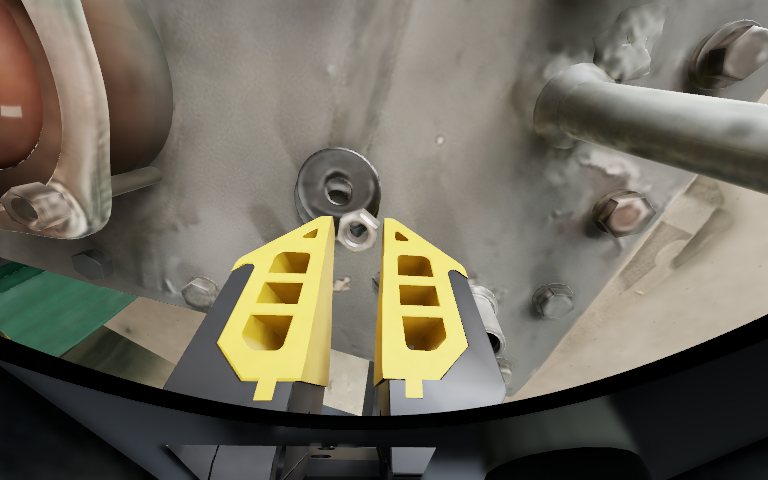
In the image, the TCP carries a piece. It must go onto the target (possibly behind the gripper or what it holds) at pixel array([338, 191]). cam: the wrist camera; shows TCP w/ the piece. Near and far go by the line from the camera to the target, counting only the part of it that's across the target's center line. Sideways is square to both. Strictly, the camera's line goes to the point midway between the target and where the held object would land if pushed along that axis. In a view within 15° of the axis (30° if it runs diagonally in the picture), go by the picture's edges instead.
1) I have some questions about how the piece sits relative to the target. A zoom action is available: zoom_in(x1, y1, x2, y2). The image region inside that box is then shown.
zoom_in(270, 100, 500, 330)
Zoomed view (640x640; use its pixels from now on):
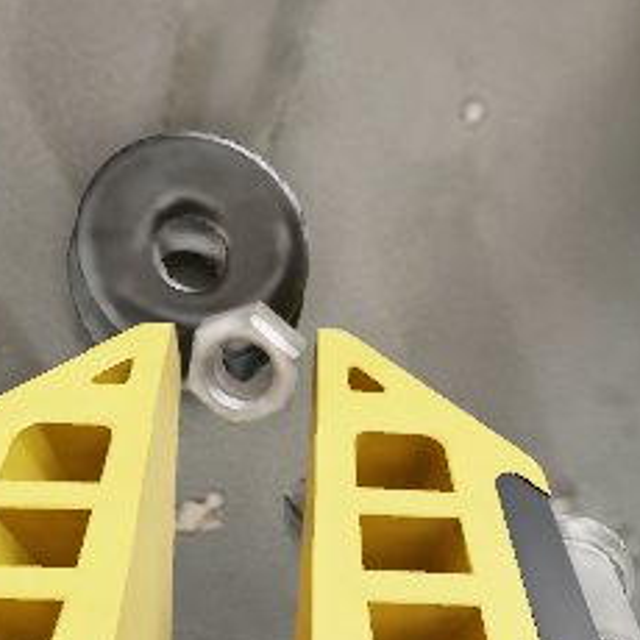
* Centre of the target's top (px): (191,255)
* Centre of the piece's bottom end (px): (251,356)
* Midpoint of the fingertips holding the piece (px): (246,339)
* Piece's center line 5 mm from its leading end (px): (245,367)
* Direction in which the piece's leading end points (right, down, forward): [0.09, -0.36, 0.93]
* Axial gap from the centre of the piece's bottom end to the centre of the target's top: 31 mm
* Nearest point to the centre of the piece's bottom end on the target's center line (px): (145,317)
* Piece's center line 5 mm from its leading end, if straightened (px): (245,370)
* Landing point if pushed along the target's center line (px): (276,288)
